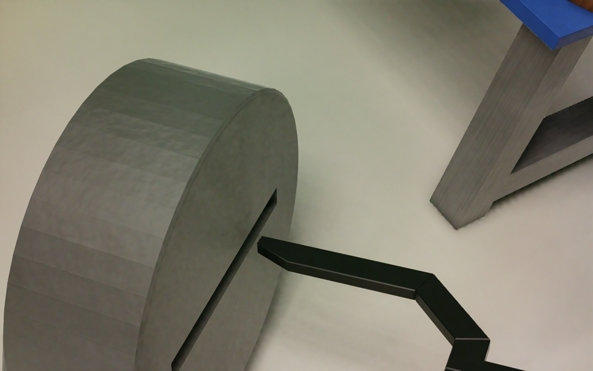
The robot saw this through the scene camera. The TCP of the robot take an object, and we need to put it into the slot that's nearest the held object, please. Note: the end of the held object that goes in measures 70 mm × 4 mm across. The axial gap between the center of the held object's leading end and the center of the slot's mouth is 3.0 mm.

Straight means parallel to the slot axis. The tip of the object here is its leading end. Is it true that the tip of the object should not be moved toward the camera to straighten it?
No
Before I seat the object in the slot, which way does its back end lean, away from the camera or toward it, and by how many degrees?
Toward the camera, by 3 degrees.
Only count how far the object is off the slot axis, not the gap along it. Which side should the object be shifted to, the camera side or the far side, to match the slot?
The far side, 11.4 mm.
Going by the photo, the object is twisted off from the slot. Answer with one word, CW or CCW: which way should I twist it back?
CCW
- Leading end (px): (214, 315)
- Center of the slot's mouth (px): (228, 276)
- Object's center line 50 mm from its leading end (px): (385, 358)
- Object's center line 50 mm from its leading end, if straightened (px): (383, 370)
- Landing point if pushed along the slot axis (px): (204, 311)
